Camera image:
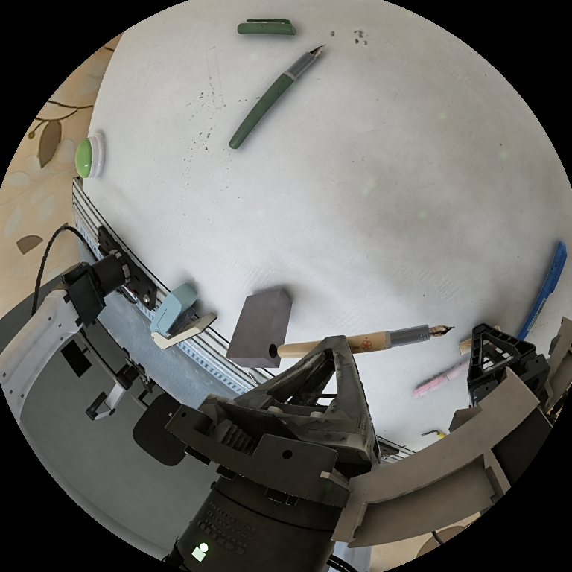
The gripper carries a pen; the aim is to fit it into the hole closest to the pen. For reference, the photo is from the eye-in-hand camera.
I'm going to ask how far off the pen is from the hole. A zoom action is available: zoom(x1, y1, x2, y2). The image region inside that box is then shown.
zoom(240, 320, 340, 420)
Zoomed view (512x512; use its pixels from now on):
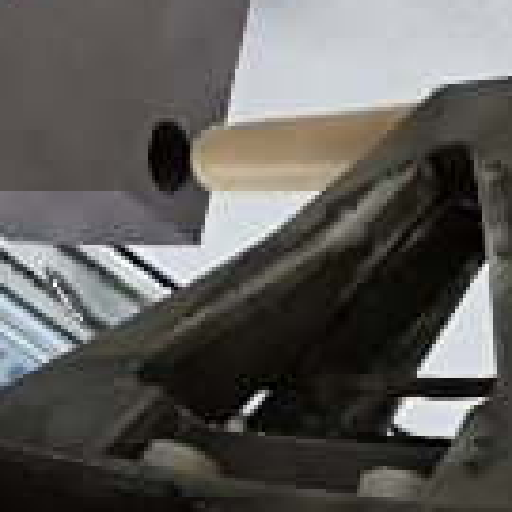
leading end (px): [199, 160]
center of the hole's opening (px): [169, 157]
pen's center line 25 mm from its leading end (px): [346, 150]
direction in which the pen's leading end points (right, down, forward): [-0.85, 0.21, 0.48]
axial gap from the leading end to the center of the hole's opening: 0.012 m
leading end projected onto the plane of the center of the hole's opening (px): [138, 162]
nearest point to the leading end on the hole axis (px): [229, 154]
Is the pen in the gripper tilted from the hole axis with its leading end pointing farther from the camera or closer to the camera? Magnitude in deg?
0°
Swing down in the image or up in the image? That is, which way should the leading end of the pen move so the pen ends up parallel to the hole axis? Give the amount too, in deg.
0°
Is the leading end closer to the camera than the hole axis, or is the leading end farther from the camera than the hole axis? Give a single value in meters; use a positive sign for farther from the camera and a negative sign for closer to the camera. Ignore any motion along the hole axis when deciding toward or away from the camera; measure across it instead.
-0.009
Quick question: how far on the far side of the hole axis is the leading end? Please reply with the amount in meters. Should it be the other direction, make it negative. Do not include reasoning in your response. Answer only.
-0.009
